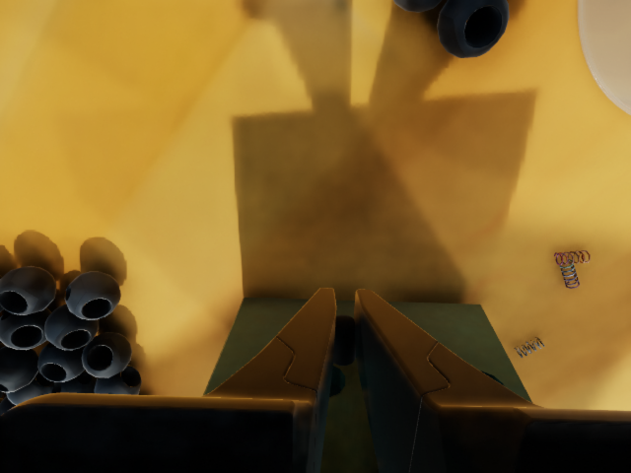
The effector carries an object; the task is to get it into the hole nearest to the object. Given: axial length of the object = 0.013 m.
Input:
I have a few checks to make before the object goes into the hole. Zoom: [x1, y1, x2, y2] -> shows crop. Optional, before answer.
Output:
[260, 280, 400, 420]
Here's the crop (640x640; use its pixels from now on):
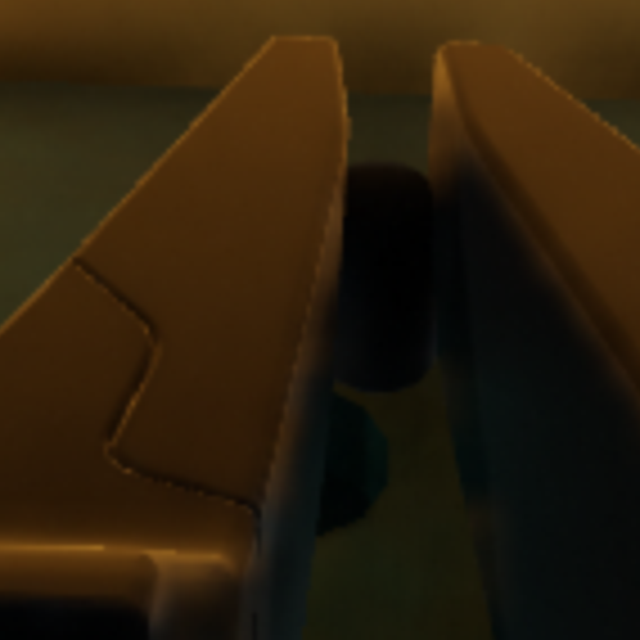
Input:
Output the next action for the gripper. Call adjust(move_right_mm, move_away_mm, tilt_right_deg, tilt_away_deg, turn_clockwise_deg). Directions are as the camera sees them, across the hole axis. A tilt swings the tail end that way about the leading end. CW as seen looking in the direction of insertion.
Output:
adjust(-5.4, -2.0, -1, -6, 0)
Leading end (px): (376, 357)
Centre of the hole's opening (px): (293, 457)
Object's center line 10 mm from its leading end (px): (380, 226)
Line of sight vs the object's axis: 52°
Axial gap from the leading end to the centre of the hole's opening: 7 mm
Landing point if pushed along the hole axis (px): (374, 436)
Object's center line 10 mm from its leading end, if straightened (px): (378, 237)
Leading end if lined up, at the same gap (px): (292, 378)
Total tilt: 6°
